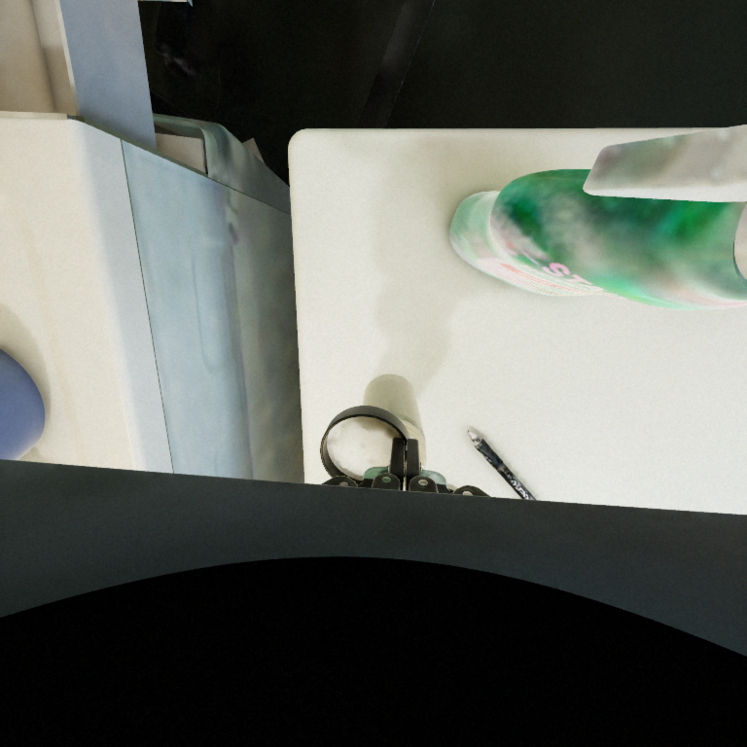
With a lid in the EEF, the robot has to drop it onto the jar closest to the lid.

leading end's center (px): (367, 443)
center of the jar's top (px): (391, 461)
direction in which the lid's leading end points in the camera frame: [0.11, -0.31, 0.94]
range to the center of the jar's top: 23.1 cm
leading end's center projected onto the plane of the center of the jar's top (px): (368, 437)
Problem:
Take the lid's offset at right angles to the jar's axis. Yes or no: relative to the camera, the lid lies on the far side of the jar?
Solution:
No
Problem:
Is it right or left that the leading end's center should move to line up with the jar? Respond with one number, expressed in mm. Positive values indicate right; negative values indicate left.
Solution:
15
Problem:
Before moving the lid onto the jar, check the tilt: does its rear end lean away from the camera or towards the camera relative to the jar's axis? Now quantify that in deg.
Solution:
0°
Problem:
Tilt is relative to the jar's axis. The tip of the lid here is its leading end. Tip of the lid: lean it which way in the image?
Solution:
Left
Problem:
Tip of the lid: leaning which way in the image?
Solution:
Right
